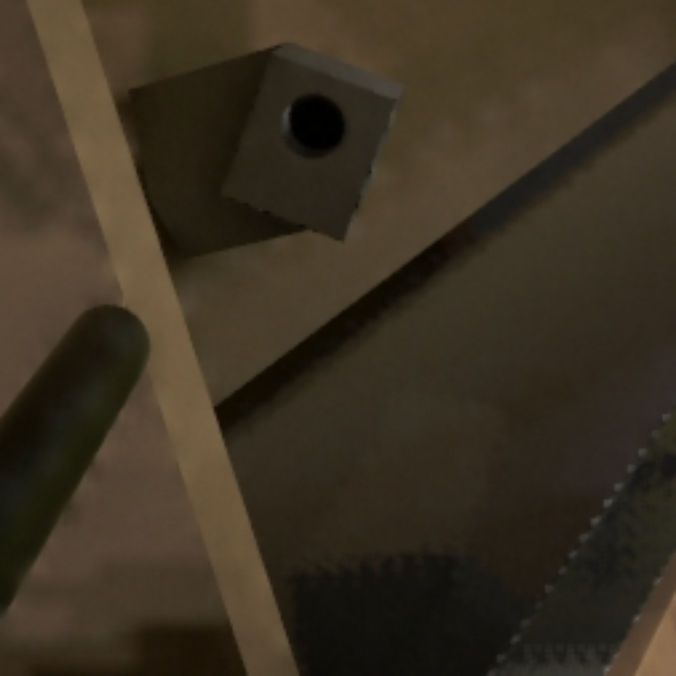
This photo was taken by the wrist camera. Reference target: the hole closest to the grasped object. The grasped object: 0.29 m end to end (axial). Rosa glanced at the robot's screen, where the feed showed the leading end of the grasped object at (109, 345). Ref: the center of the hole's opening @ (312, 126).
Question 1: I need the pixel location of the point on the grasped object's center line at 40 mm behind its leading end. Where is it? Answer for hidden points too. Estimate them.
(30, 460)
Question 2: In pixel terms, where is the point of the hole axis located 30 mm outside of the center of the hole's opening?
(294, 146)
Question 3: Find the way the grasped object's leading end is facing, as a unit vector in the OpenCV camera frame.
[0.12, -0.21, 0.97]
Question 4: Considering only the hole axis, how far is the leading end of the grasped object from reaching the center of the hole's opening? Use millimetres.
Can't tell exactly from nearly end-on: probably 157 to 196 mm. A look from the side would settle it.
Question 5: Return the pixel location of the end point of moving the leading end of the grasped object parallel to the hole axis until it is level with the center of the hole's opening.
(303, 138)
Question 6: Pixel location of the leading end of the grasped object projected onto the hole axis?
(124, 324)
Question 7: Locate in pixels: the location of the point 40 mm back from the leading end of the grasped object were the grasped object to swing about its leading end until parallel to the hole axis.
(9, 451)
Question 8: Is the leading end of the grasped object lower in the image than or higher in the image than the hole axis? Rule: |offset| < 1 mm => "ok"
lower
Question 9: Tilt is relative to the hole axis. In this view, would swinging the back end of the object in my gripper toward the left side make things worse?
No
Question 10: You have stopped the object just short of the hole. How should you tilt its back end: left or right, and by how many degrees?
Left, 3°
